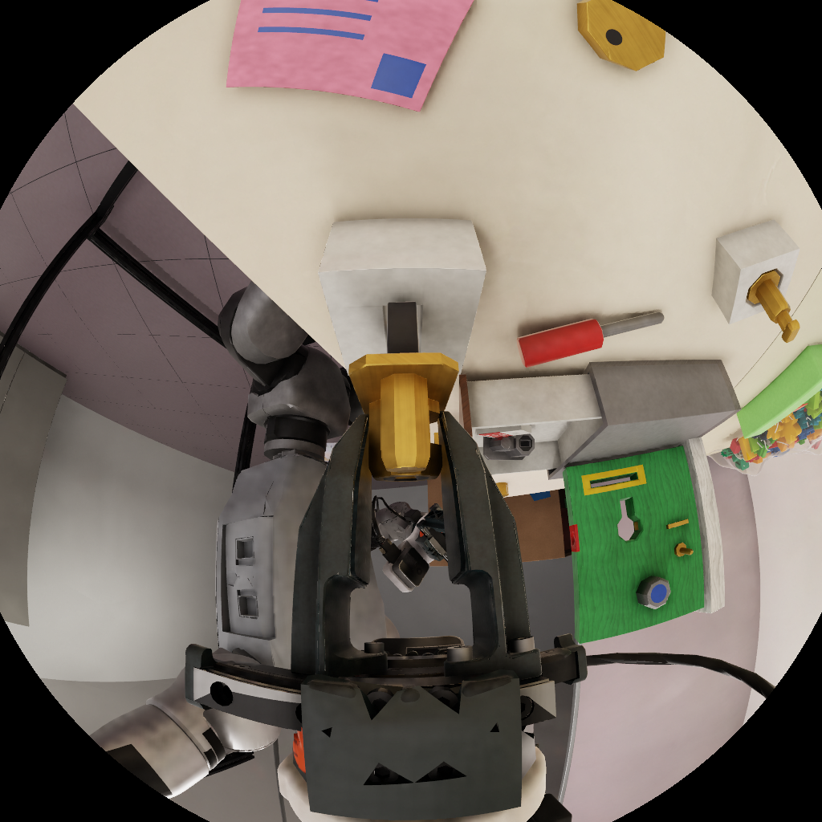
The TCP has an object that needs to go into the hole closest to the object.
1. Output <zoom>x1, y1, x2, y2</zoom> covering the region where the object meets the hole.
<zoom>250, 160, 600, 510</zoom>
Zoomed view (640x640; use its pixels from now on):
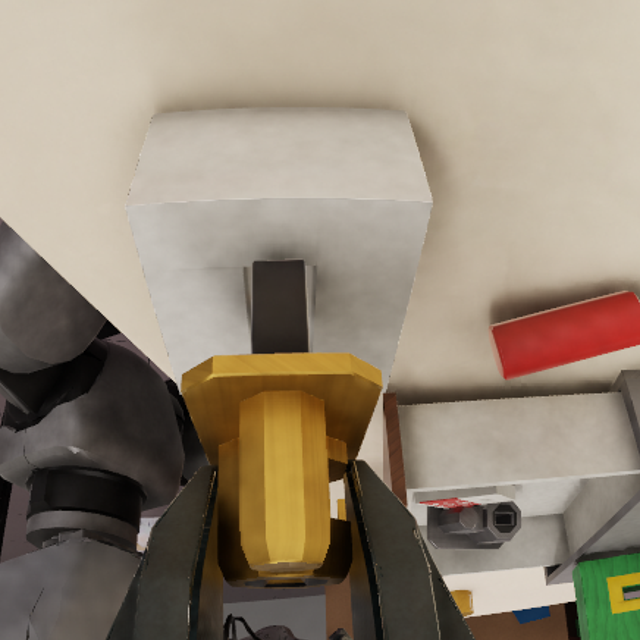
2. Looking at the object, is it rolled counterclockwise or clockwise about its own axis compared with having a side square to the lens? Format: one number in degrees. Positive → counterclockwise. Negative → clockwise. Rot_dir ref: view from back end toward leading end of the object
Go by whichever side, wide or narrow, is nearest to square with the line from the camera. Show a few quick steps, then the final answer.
Across its leading end, its midline runs from (254, 296) to (303, 295)
Square to the camera, that would run from (254, 296) to (303, 295)
So it's rolled about 0°
So: 0
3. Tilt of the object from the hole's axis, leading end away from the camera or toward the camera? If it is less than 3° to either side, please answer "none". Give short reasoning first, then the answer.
If it were straight, the object would be seen about 48° from end-on
It's seen about 55° from end-on
Its back end leans 55 - 48 = 7° away from the camera, so its leading end points toward the camera
So: toward
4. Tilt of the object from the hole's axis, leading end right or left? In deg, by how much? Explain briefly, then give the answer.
Leading end at (278, 295)
50 mm back along its center line: (284, 542)
If it were straight, that would be at (279, 533)
The difference has a component of 5.5 px right
At about 6.02 px/mm, that's 5.5 / 6.02 = 0.9 mm
Its back end leans asin(0.9 / 50) = 1° that way, so its leading end points left
So: left, 1°
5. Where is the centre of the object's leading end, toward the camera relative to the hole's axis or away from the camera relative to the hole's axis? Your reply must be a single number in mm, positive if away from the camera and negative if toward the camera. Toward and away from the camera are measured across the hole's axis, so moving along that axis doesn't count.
-10.3
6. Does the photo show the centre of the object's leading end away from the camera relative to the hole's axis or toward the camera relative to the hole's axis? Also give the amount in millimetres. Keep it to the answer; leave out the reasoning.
toward, 10.3 mm
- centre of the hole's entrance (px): (280, 314)
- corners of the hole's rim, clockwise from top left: (244, 268), (314, 267), (311, 354), (253, 354)
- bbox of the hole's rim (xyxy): [244, 267, 314, 354]
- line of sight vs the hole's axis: 50°
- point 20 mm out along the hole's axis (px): (281, 390)
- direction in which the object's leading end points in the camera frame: [-0.03, -0.95, 0.32]
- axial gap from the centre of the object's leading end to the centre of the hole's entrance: 3.5 mm
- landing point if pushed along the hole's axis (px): (279, 283)
